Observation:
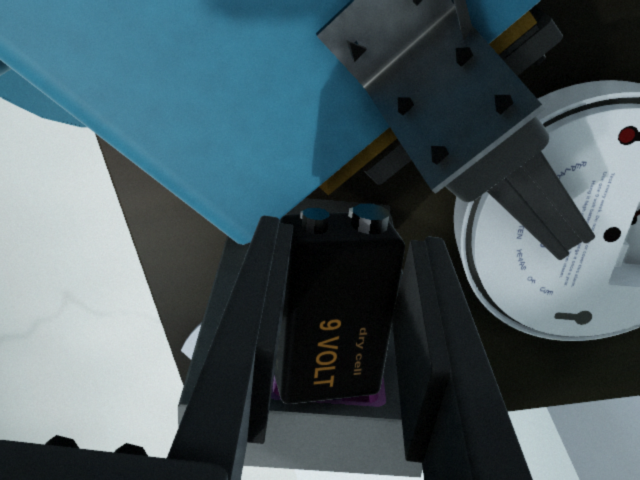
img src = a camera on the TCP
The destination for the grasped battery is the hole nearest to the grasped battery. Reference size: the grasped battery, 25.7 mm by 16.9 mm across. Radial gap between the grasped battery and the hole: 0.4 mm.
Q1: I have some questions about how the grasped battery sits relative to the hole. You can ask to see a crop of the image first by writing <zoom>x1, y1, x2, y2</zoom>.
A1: <zoom>130, 110, 500, 480</zoom>
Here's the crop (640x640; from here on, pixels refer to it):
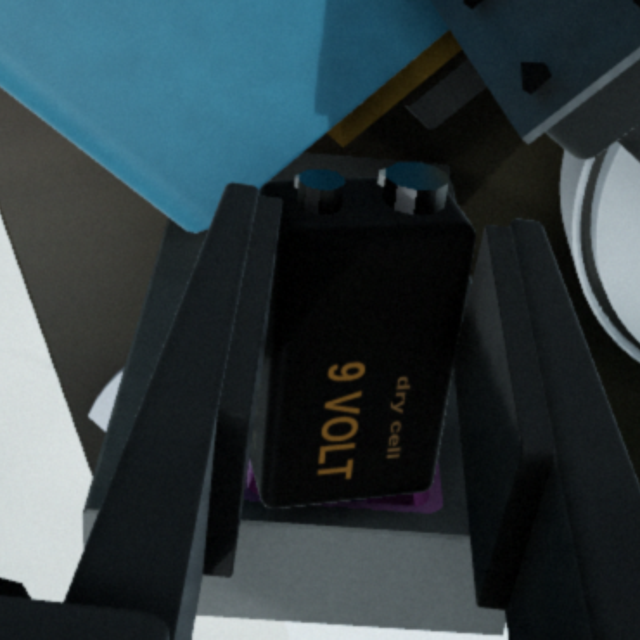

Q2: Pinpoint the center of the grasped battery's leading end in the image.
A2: (335, 466)

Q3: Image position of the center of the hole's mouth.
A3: (338, 458)

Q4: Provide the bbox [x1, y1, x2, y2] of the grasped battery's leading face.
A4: [241, 422, 434, 516]

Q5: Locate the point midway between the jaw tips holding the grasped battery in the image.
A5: (371, 282)

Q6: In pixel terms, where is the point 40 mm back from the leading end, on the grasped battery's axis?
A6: (363, 232)

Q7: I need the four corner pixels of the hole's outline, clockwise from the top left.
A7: (254, 414), (422, 426), (430, 506), (245, 494)

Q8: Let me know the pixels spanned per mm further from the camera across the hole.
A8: 4.5

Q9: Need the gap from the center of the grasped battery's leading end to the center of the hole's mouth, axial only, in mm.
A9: 0.6 mm

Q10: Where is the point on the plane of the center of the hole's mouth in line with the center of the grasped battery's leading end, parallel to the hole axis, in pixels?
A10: (335, 469)

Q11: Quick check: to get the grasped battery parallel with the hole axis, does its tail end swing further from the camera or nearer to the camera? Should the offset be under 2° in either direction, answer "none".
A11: none

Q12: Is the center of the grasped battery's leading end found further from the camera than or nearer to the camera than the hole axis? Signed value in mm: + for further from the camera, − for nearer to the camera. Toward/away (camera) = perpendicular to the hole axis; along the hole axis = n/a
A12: -2.5

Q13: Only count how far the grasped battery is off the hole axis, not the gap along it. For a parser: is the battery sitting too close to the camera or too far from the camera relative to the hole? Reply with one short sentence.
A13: It is too close to the camera.

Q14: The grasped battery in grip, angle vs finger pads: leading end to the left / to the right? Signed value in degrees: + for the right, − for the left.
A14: 2

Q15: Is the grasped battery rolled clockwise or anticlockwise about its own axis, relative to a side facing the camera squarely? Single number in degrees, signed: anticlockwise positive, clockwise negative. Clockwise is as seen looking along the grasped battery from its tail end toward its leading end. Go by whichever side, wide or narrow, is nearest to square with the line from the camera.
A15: 19

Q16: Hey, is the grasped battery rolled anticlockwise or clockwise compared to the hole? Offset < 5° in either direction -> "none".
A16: Anticlockwise

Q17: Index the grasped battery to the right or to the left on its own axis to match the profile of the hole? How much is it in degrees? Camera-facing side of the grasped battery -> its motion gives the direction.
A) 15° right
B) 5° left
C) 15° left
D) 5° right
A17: C

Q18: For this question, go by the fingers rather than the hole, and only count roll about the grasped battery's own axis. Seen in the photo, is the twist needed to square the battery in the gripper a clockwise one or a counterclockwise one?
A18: It's a clockwise twist.

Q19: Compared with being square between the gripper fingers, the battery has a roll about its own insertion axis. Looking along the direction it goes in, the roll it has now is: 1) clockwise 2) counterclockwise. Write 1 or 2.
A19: 2
